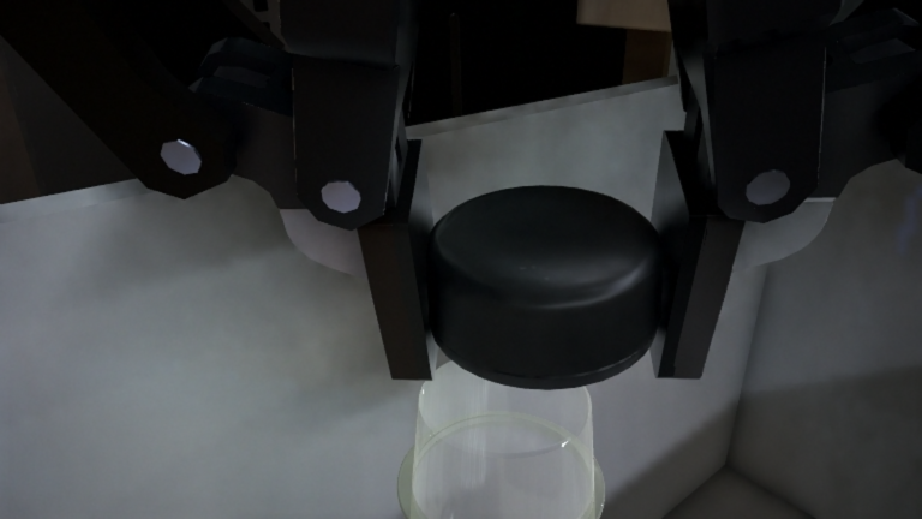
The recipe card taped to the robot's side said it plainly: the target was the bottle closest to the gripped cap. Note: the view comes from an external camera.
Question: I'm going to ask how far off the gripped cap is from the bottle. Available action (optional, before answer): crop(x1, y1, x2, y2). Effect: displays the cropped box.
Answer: crop(300, 109, 710, 519)
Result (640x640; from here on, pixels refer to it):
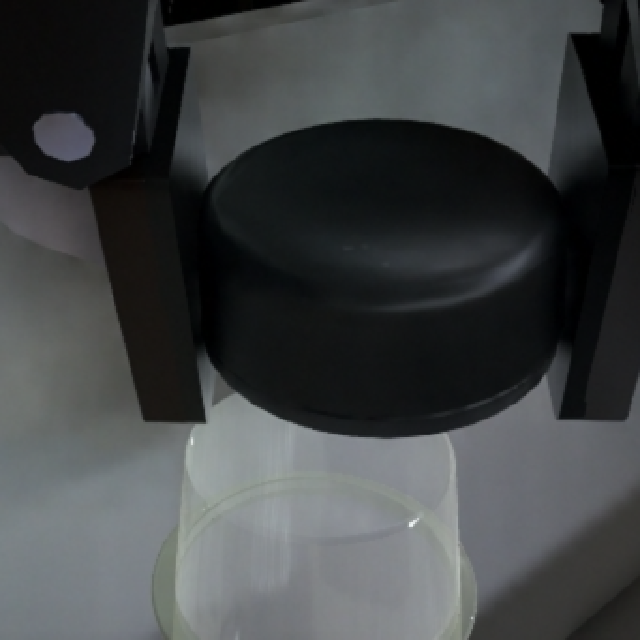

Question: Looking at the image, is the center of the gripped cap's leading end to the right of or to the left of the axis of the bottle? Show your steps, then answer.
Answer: Lower end at (376, 316), bottle at (319, 446)
Gap along the axis ≈ 14.1 mm
Pushed straight on, it lands at (371, 419)
Its miss has a component of 51.1 px to the right
Scale that way ≈ 8.63 px/mm
Offset = 51.1 / 8.63 = 5.9 mm
=> right

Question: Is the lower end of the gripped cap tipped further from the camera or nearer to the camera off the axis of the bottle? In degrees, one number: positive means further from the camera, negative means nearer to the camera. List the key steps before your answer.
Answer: If it were straight, the gripped cap would be seen about 60° from end-on
It's seen about 53° from end-on
Its tail end leans 60 - 53 = 7° nearer to the camera, so its lower end points further from the camera
=> 7

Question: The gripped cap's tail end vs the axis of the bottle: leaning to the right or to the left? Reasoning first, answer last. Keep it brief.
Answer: Lower end at (376, 316)
10 mm back along its center line: (376, 242)
If it were straight, that would be at (380, 236)
The difference has a component of 3.7 px to the left
At about 9.35 px/mm, that's 3.7 / 9.35 = 0.4 mm
Its tail end leans asin(0.4 / 10) = 2° that way, so its lower end points to the right
=> left

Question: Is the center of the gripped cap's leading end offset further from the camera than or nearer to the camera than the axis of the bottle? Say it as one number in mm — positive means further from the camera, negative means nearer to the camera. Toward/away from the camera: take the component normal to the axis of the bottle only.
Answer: 5.6

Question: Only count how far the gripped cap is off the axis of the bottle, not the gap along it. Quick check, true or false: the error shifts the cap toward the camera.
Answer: False
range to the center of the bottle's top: 11.7 cm
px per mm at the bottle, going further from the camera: 5.5
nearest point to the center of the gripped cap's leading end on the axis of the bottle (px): (321, 340)
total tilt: 8°
